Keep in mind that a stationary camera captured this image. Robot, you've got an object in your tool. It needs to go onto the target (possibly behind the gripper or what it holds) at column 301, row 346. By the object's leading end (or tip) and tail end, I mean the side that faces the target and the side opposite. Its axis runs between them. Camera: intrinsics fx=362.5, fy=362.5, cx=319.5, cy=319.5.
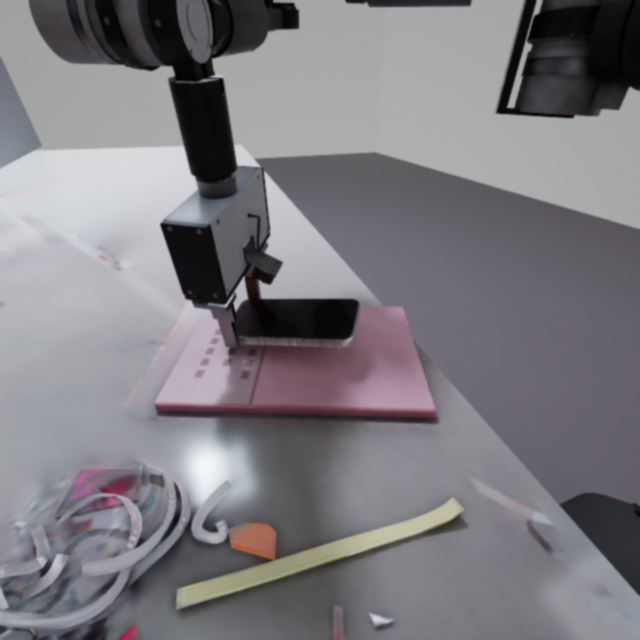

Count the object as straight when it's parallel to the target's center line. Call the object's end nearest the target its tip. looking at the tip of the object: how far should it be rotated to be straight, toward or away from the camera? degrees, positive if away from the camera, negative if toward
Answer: -7.4°
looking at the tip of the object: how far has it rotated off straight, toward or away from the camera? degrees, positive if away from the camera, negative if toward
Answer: +7.4°
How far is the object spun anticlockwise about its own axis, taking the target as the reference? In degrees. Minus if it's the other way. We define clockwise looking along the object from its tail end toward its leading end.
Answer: -11.1
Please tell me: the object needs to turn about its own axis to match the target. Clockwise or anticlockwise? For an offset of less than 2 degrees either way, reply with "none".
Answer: anticlockwise
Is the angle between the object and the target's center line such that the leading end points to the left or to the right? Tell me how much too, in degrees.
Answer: 10.5 degrees right
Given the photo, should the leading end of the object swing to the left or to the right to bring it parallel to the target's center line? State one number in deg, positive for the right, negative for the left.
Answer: -10.5
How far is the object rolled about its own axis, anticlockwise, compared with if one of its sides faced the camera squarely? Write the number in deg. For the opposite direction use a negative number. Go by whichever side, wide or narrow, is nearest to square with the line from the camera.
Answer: -25.6
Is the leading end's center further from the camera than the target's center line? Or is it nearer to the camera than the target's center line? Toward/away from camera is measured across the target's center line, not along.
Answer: further
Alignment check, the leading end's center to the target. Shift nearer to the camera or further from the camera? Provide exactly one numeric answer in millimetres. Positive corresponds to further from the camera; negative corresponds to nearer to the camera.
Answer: -12.2
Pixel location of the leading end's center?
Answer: [293, 324]
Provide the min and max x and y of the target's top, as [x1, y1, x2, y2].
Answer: [152, 302, 437, 412]
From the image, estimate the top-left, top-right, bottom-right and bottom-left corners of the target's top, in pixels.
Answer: [210, 302], [402, 306], [437, 412], [152, 404]
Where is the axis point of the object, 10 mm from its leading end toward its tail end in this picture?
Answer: [292, 318]
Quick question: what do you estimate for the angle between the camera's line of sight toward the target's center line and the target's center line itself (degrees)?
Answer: 53.2
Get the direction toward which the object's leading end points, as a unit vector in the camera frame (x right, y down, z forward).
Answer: [0.16, 0.75, 0.64]
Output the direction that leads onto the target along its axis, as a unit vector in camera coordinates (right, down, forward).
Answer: [-0.01, 0.84, 0.54]
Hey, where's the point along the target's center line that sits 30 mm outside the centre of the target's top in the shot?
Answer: [300, 326]
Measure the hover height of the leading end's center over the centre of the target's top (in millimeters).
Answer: 24.8
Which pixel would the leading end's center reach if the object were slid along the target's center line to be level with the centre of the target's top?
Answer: [294, 340]
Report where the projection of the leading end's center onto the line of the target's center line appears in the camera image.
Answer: [300, 330]
